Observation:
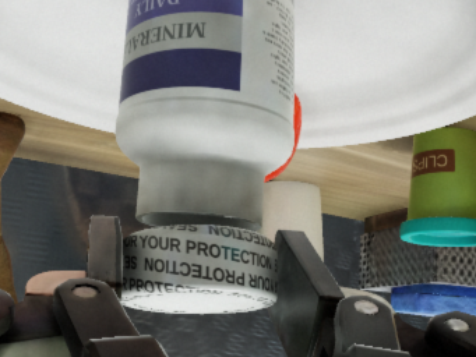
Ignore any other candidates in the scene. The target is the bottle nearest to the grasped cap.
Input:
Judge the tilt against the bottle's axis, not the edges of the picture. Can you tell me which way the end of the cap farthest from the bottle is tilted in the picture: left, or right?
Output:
Right
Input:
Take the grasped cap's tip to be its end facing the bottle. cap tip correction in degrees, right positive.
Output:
4
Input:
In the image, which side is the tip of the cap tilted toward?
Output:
Left
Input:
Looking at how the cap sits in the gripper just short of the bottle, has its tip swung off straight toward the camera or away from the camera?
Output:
Its tip has swung 6° away from the camera.
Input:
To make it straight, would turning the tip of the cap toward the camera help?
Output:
Yes
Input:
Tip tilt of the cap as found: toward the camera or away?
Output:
As found, the tip is tilted 6° away from the camera.
